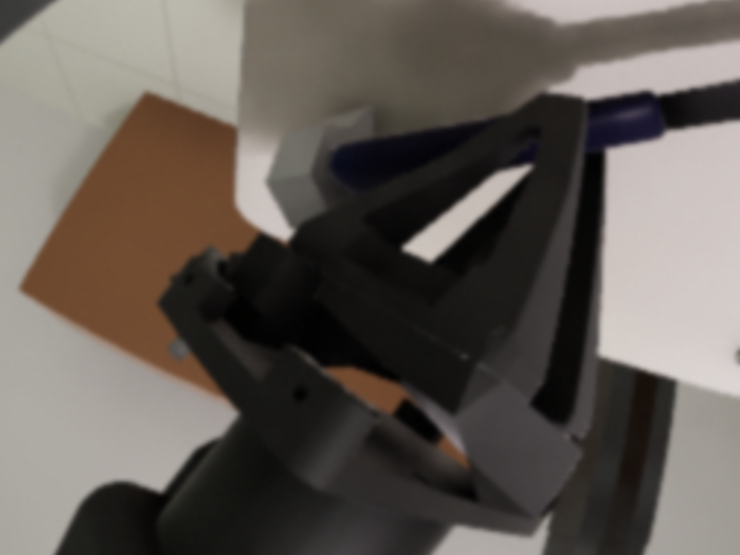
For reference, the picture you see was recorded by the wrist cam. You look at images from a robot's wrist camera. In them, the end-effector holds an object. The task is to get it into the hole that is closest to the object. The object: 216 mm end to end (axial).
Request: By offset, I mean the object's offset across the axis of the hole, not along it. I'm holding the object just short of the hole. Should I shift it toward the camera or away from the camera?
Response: I should shift it away from the camera.
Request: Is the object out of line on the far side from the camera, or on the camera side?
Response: On the camera side, 7 mm.
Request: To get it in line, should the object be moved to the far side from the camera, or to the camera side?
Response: To the far side from the camera, 7 mm.
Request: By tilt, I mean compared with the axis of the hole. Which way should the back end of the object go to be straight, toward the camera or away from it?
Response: Toward the camera, by 4°.
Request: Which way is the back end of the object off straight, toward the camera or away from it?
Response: Away from the camera, by 4°.
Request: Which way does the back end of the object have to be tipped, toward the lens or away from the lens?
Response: Toward the lens
